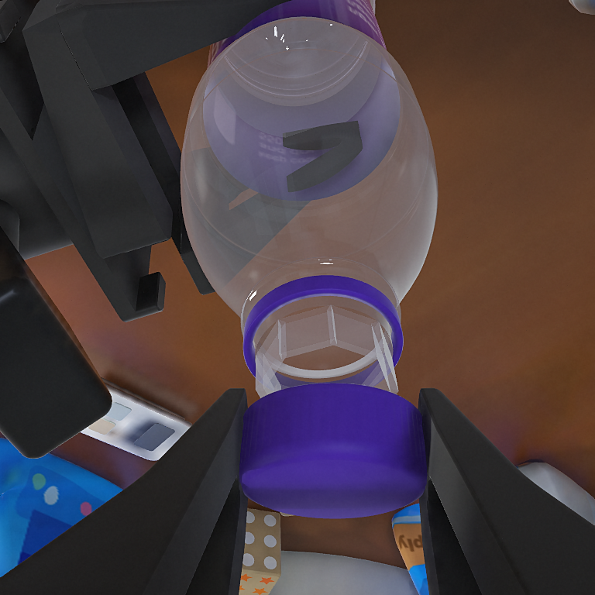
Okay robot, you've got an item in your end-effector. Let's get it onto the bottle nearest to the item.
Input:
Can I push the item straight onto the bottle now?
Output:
Not yet. Tilt the item's rear end 4° to the right and 13° toward the viewer, pivoting on its leading end. Then guide it straight on.
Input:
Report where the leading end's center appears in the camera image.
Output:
[332, 424]
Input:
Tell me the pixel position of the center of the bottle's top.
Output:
[327, 390]
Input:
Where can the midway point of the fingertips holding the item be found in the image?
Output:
[332, 416]
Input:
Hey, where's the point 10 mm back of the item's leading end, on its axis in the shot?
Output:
[332, 483]
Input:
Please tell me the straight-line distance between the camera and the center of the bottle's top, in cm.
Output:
11.8 cm
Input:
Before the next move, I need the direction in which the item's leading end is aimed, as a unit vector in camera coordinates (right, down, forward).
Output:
[0.02, -0.82, 0.57]
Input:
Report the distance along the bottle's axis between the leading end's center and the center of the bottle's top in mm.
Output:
6.3 mm
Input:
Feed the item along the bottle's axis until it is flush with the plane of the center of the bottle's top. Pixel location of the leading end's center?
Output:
[329, 395]
